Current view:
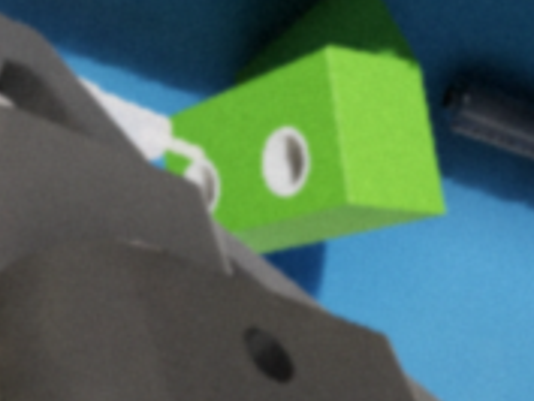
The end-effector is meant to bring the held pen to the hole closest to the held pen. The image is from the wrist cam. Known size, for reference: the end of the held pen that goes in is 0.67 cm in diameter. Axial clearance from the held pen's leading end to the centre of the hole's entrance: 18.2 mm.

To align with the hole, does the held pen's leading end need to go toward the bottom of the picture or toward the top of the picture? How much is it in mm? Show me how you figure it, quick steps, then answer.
Leading end at [202, 156], hole at [284, 161]
Gap along the axis ≈ 18.2 mm
Pushed straight in, it lands at [294, 167]
Its miss has a component of 4.8 px toward the bottom of the picture
Scale that way ≈ 6.11 px/mm
Offset = 4.8 / 6.11 = 0.8 mm
So: 0.8 mm up

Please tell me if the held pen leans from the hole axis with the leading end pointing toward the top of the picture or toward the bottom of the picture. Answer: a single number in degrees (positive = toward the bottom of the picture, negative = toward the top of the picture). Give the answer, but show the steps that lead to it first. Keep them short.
Leading end at [202, 156]
10 mm back along its center line: [151, 135]
If it were straight, that would be at [148, 149]
The difference has a component of 13.7 px toward the top of the picture
At about 6.57 px/mm, that's 13.7 / 6.57 = 2.1 mm
Its back end leans asin(2.1 / 10) = 12° that way, so its leading end points toward the bottom of the picture
So: +12

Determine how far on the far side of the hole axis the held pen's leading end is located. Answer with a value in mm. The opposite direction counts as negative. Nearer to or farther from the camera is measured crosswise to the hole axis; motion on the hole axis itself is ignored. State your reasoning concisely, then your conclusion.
Leading end at [202, 156], hole at [284, 161]
Gap along the axis ≈ 18.2 mm
Pushed straight in, it lands at [294, 167]
Its miss has a component of 9.7 px nearer to the camera
Scale that way ≈ 4.14 px/mm
Offset = 9.7 / 4.14 = 2.3 mm
So: -2.3
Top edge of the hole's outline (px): [287, 133]
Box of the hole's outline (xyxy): [266, 133, 304, 189]
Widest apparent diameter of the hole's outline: 56 px
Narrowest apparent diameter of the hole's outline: 37 px
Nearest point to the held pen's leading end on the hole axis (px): [194, 149]
